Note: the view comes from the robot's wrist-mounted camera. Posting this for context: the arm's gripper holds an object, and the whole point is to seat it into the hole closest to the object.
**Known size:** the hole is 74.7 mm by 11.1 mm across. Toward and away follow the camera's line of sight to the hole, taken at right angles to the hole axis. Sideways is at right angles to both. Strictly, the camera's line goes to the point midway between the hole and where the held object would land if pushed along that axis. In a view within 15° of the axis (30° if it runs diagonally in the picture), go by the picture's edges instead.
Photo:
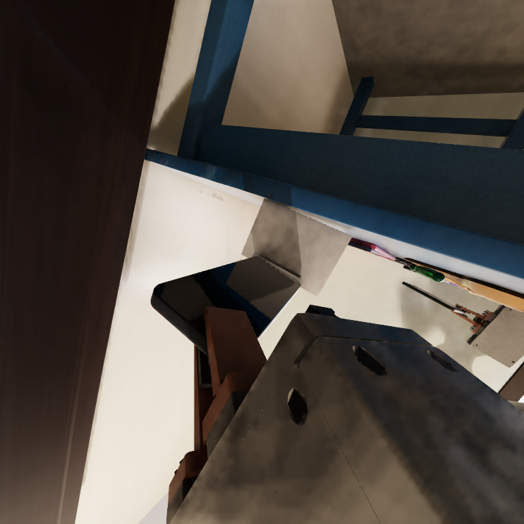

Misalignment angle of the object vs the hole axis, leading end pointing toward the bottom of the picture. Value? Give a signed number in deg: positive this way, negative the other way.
-1

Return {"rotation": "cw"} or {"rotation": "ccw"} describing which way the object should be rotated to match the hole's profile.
{"rotation": "ccw"}

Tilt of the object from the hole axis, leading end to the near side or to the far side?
near side

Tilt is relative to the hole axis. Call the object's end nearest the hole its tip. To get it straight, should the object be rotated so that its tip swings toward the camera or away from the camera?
Away from the camera

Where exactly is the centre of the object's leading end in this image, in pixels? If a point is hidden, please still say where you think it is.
[277, 271]

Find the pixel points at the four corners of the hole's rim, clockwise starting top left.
[254, 250], [301, 275], [297, 282], [251, 257]

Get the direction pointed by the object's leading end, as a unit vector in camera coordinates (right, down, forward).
[0.40, -0.15, 0.90]

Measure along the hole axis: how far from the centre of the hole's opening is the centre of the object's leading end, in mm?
Hard to tell at this size: about 0 to 20 mm. A closer look would help.

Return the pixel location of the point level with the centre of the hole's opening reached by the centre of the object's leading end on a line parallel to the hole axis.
[278, 271]
